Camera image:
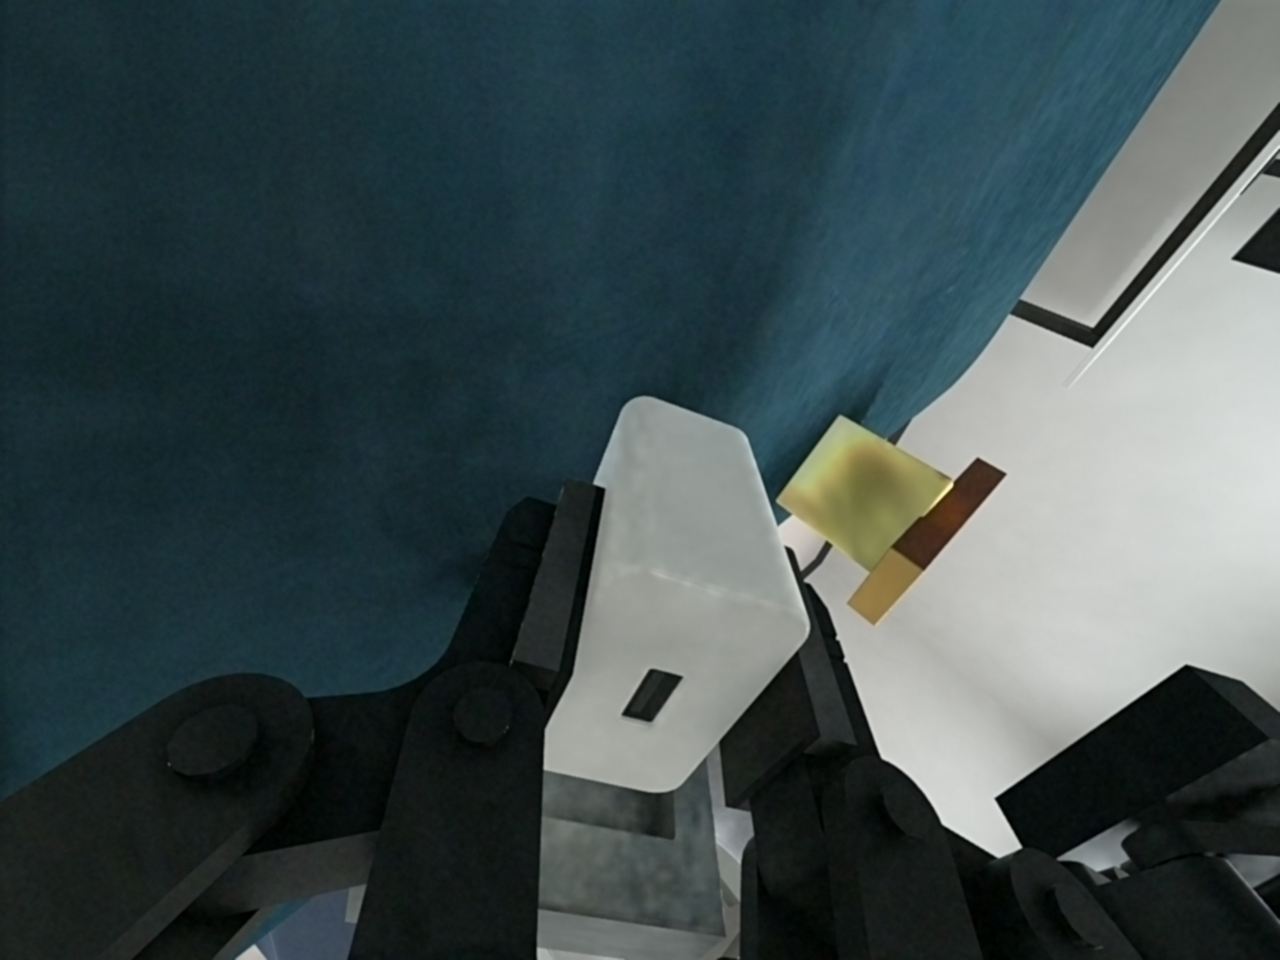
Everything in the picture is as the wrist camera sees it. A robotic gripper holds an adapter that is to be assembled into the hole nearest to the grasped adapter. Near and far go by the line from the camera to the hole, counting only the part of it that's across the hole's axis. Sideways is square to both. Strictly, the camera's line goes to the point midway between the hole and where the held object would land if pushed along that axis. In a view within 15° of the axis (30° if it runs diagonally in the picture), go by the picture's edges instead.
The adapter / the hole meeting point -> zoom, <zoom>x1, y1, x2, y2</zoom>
<zoom>330, 320, 970, 960</zoom>
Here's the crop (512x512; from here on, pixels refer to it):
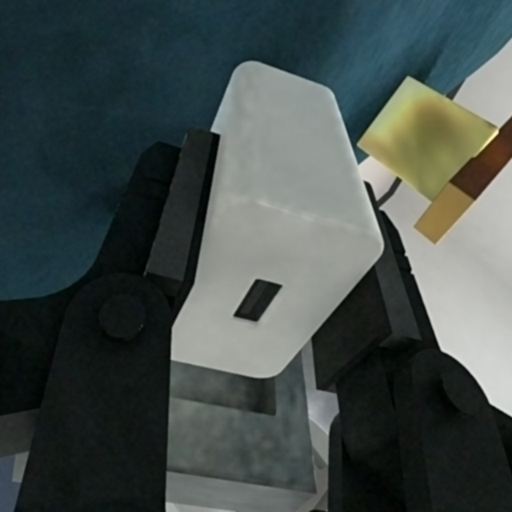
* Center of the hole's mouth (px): (223,306)
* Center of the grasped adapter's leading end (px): (221,271)
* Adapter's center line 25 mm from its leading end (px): (255,209)
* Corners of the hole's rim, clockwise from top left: (185,227), (268,249), (276,416), (152,393)
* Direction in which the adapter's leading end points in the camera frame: [-0.35, 0.78, 0.52]

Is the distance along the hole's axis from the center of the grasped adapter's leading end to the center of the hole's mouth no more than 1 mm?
No
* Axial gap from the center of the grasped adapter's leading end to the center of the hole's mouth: 19 mm
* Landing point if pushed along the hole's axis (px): (201,312)

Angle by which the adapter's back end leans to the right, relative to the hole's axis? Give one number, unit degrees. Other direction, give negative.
1

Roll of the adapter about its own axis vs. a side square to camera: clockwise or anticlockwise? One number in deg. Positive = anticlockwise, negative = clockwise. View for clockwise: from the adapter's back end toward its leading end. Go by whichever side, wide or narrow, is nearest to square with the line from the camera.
19

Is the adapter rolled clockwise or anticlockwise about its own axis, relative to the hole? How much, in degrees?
0°

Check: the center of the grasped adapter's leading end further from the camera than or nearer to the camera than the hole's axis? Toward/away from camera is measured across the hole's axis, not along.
Nearer

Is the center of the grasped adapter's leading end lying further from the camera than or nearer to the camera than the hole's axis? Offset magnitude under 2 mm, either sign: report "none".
Nearer

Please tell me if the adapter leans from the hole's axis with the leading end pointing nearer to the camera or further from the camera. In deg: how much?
1° further
